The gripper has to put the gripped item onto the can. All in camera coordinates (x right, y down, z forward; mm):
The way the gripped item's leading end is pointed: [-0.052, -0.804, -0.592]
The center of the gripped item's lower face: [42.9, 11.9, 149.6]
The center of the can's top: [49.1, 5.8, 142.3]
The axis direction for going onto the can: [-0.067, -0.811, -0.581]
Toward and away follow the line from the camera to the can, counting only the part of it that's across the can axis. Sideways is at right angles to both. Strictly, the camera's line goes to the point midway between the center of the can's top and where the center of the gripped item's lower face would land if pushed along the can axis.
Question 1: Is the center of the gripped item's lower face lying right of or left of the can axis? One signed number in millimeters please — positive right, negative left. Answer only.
-7.2
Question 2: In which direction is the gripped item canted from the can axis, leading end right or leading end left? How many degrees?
right, 1.0 deg
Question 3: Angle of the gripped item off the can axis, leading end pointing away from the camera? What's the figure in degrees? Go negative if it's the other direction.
-0.4
